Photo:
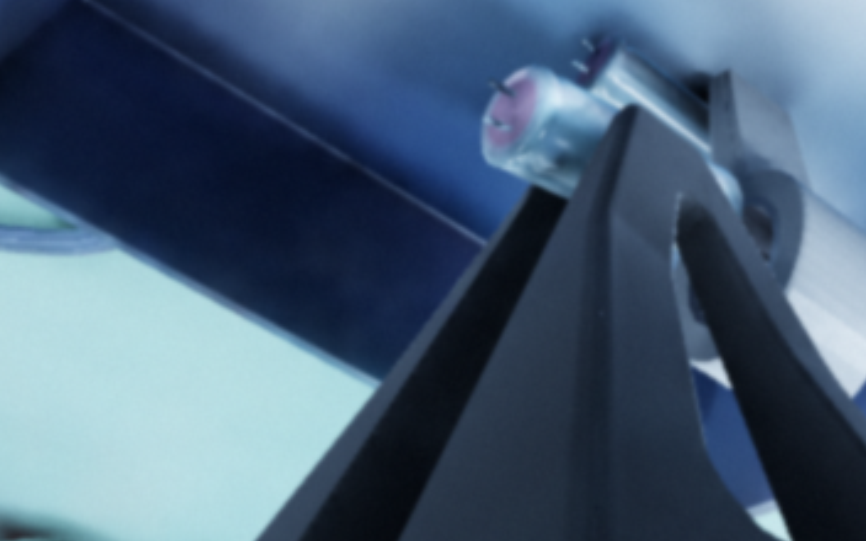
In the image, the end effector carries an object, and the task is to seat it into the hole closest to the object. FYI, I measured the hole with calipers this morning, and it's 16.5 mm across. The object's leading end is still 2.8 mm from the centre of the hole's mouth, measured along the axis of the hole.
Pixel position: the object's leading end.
(710, 214)

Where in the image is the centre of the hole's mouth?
(732, 258)

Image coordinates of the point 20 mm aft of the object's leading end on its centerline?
(621, 168)

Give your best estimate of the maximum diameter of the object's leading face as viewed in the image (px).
93

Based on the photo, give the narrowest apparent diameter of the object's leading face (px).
65

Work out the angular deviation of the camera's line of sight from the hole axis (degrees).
58

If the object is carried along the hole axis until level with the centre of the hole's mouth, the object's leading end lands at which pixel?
(724, 223)

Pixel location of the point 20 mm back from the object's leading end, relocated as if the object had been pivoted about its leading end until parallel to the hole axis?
(611, 143)

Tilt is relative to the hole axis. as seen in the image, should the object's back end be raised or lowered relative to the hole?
it should be raised.

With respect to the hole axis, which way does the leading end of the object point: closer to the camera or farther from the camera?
Farther

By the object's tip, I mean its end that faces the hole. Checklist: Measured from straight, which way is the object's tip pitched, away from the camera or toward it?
The tip is pitched 18° away from the camera.

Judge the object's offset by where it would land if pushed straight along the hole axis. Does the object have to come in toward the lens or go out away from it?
in

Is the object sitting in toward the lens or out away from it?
out
